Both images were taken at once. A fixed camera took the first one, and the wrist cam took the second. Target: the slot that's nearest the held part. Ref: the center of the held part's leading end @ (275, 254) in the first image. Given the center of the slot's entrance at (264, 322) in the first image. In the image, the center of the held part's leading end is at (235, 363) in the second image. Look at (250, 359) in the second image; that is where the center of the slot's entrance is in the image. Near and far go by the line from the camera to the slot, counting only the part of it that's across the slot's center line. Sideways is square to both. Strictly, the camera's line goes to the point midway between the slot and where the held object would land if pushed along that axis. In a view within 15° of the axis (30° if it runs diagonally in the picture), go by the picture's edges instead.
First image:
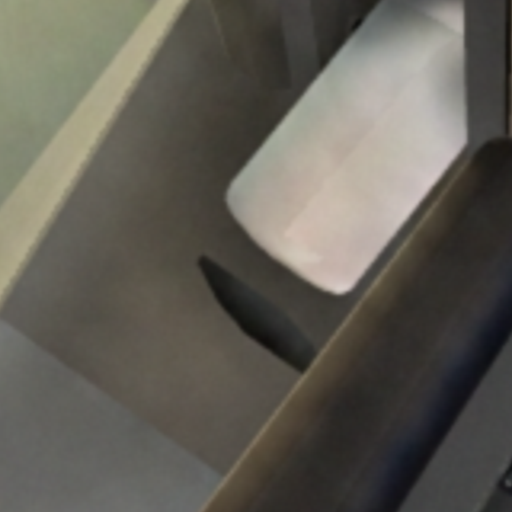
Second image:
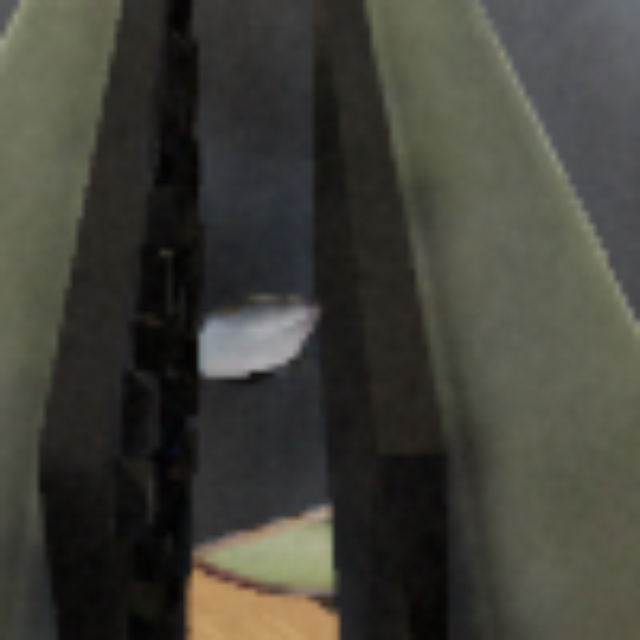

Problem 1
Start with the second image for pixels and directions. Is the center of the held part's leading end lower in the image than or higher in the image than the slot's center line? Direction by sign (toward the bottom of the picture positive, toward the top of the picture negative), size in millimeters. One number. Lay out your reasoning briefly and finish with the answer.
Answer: Leading end at (235, 363), slot at (250, 359)
Gap along the axis ≈ 3.7 mm
Pushed straight in, it lands at (228, 373)
Its miss has a component of 13.8 px toward the bottom of the picture
Scale that way ≈ 14.29 px/mm
Offset = 13.8 / 14.29 = 1.0 mm
So: 1.0

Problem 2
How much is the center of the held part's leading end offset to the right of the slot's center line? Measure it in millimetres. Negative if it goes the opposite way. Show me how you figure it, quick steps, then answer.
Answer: Leading end at (235, 363), slot at (250, 359)
Gap along the axis ≈ 3.7 mm
Pushed straight in, it lands at (228, 373)
Its miss has a component of 21.5 px left
Scale that way ≈ 14.51 px/mm
Offset = 21.5 / 14.51 = 1.5 mm
So: -1.5
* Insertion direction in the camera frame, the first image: [-0.42, 0.58, 0.69]
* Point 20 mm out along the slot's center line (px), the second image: (298, 294)
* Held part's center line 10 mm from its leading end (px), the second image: (253, 332)
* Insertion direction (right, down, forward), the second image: [-0.14, 0.37, 0.92]
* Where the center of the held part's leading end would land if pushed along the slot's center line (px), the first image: (231, 306)

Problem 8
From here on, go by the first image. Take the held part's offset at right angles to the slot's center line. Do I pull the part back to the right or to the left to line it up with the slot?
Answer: right

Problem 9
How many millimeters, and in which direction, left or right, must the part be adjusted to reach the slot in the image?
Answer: 1.6 mm, right
